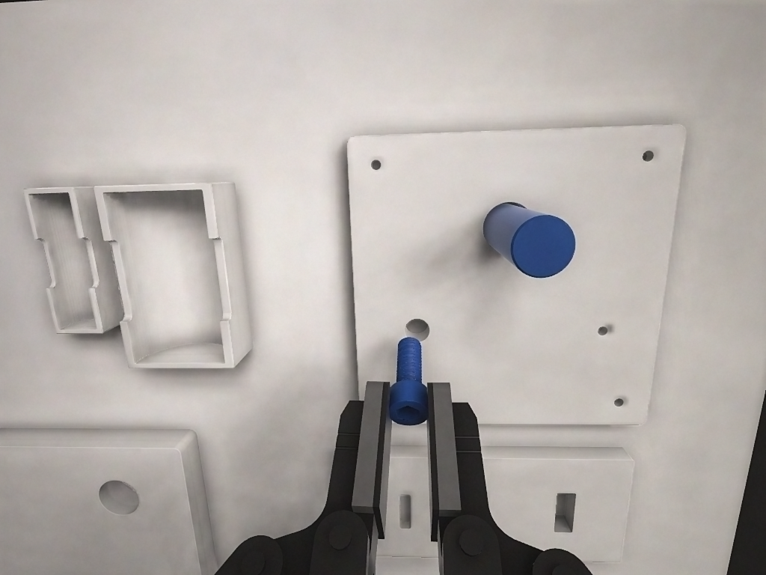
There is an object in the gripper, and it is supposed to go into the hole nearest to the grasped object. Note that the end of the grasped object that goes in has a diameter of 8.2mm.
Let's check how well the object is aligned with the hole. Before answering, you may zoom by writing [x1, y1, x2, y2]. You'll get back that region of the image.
[350, 310, 470, 430]
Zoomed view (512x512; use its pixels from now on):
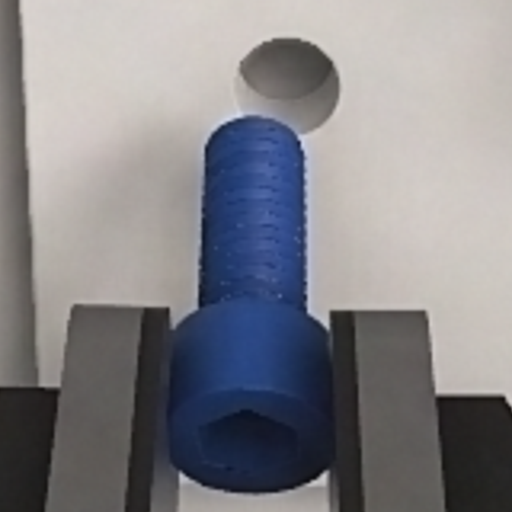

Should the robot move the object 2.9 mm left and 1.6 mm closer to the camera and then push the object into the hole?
No. That move goes the wrong way. Tilt the object's rear end 24.5° closer to the camera, pivoting on its leading end. Shift the object 2.9 mm right and 1.6 mm closer to the camera. Then guide it straight in.
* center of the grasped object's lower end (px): (254, 151)
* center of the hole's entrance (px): (286, 88)
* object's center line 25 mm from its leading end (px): (250, 405)
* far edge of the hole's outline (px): (288, 137)
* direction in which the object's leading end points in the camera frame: [0.06, -0.63, 0.78]
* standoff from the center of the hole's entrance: 10.4 mm
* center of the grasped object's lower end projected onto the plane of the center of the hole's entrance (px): (254, 106)
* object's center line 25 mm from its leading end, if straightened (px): (255, 288)
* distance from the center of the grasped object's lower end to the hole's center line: 3.3 mm
